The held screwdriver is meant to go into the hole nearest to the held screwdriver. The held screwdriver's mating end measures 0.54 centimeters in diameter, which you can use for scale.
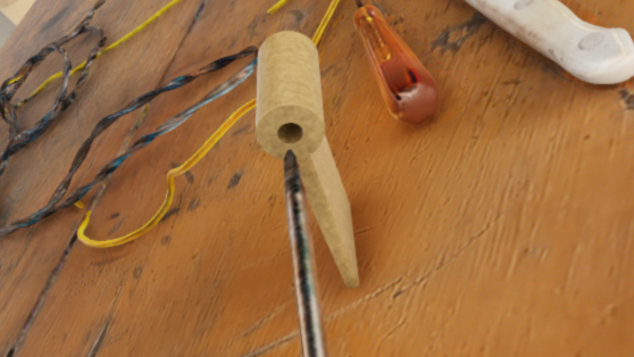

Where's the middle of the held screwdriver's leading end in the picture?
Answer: (289, 150)
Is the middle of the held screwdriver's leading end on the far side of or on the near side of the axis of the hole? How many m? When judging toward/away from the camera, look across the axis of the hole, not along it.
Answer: 0.0000 m
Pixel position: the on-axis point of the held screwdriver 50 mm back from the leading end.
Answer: (308, 292)
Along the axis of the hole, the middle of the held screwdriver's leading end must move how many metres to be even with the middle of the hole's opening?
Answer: 0.0079 m
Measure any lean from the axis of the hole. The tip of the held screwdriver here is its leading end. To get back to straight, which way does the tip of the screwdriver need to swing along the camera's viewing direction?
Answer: Away from the camera
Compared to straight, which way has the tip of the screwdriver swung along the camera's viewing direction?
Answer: Toward the camera
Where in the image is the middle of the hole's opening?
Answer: (290, 133)
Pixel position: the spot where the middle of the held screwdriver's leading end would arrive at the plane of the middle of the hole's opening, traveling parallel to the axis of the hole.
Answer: (289, 133)
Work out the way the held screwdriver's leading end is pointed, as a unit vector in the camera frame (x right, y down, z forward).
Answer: [-0.08, -0.64, 0.76]
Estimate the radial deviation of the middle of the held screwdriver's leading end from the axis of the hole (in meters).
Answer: 0.0003 m
